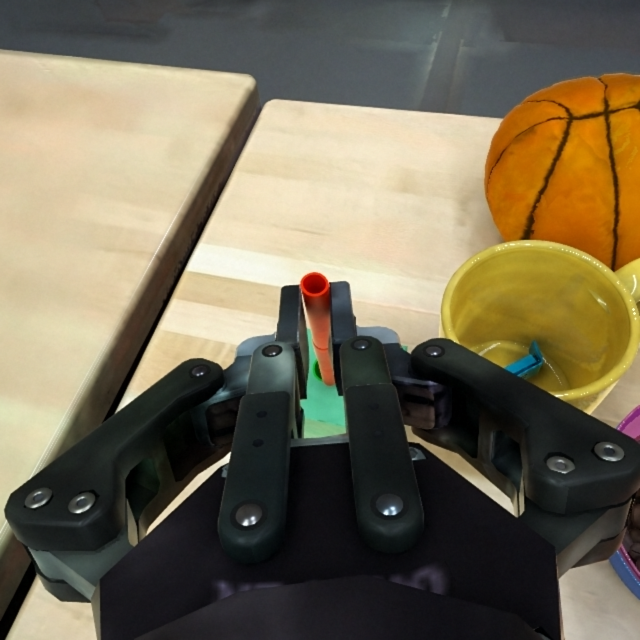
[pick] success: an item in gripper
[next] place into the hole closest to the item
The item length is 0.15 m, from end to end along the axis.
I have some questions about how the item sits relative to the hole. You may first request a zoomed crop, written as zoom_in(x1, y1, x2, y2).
zoom_in(280, 330, 380, 430)
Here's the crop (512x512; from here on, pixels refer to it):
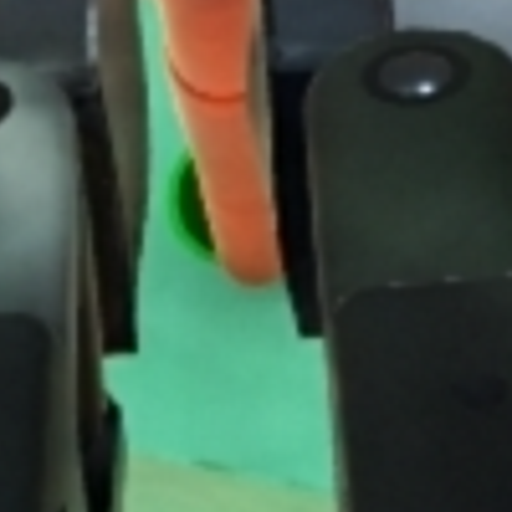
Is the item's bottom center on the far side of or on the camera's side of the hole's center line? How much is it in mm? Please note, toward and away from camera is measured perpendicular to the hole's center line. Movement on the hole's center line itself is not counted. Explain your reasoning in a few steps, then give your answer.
Bottom at (257, 241), hole at (243, 193)
Gap along the axis ≈ 2.4 mm
Pushed straight in, it lands at (259, 251)
Its miss has a component of 59.9 px towards the camera
Scale that way ≈ 8.05 px/mm
Offset = 59.9 / 8.05 = 7.4 mm
=> 7.4 mm to the camera's side
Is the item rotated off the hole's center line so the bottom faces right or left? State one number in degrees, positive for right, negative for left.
-1
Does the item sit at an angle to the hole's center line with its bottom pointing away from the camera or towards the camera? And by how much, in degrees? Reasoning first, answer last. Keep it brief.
Bottom at (257, 241)
50 mm back along its center line: (239, 138)
If it were straight, that would be at (204, 11)
The difference has a component of 121.8 px towards the camera
At about 9.19 px/mm, that's 121.8 / 9.19 = 13.3 mm
Its top leans asin(13.3 / 50) = 15° that way, so its bottom points away from the camera
=> 15 deg away
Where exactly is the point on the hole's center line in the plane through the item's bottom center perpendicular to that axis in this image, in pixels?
(241, 183)
